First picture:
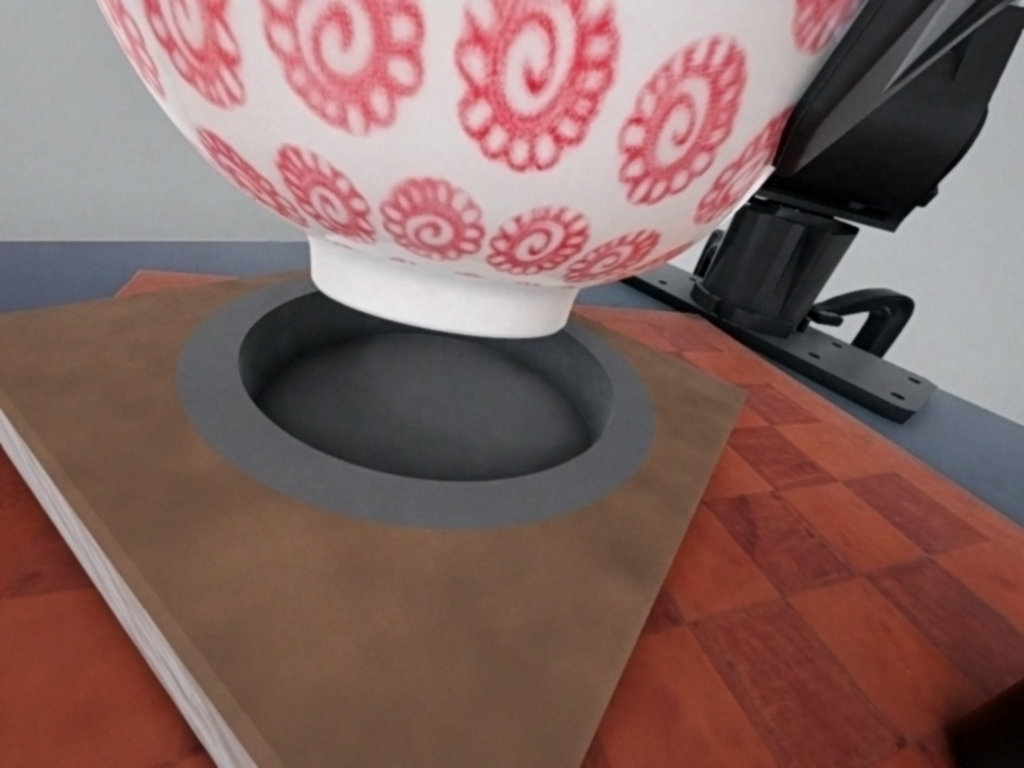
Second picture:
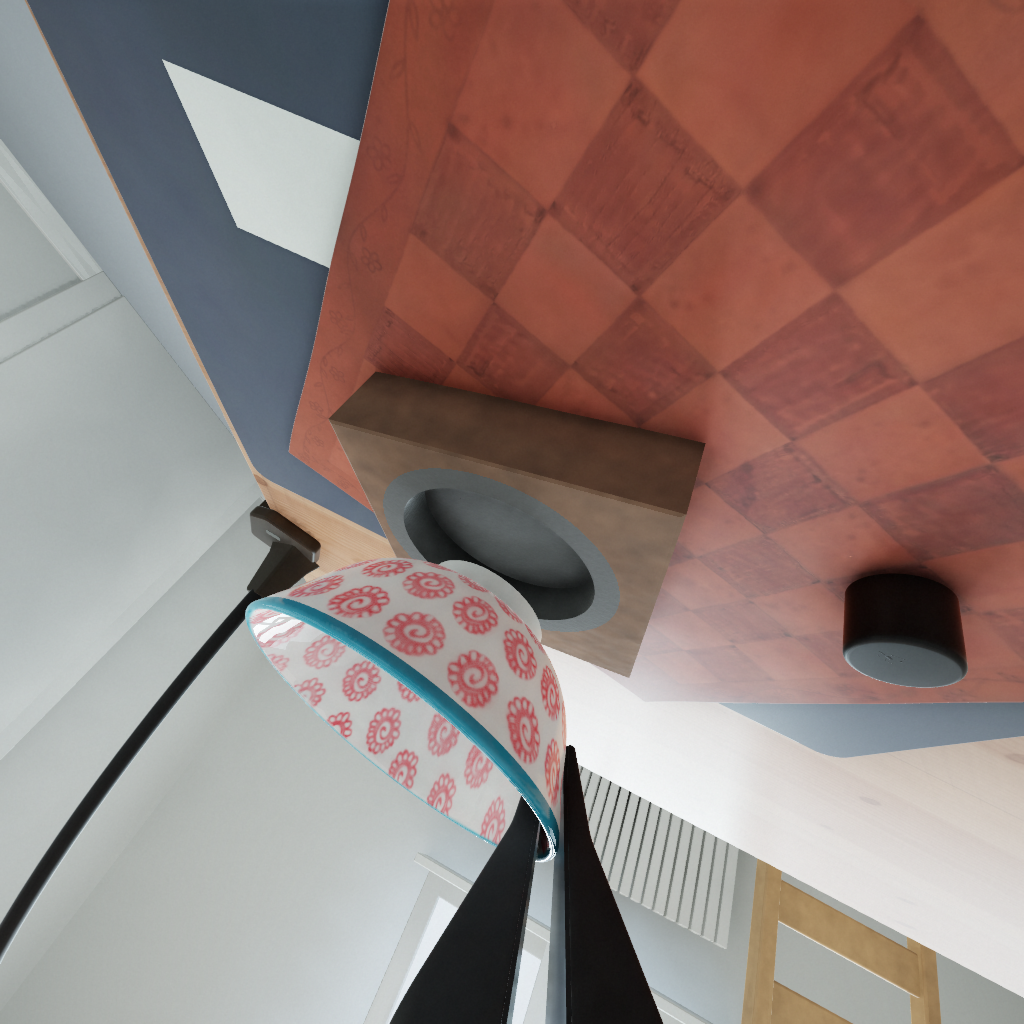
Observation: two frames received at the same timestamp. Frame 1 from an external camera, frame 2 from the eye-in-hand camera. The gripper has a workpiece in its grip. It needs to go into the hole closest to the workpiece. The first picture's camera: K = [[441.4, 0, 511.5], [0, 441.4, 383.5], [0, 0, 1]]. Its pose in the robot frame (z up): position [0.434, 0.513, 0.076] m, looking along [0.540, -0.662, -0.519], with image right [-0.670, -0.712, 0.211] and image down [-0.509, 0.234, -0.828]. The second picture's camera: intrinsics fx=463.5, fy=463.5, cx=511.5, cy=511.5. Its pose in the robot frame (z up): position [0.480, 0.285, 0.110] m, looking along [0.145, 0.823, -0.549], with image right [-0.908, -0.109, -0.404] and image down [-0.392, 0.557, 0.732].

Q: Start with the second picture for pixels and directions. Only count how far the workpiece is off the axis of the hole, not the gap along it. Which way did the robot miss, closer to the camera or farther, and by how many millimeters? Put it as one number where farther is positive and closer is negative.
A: +5 mm
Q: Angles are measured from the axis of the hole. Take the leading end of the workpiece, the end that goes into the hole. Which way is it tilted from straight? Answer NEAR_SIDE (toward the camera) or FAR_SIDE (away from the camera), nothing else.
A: FAR_SIDE
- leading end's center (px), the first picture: (445,299)
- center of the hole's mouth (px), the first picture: (444,352)
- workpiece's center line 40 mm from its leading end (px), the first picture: (481,74)
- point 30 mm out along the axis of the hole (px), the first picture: (463,225)
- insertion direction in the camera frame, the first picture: [-0.21, 0.83, 0.52]
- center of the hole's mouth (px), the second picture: (494,561)
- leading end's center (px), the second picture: (486,606)
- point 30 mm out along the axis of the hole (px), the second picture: (460,625)
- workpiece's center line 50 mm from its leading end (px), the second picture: (404,716)
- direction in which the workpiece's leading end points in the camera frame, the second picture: [0.50, -0.59, 0.63]
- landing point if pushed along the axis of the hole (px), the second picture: (503,573)
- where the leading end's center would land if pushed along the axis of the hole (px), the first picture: (435,367)
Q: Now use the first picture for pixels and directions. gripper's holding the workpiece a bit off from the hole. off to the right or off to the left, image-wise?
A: to the left
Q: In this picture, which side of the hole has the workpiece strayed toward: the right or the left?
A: It has strayed toward the left.
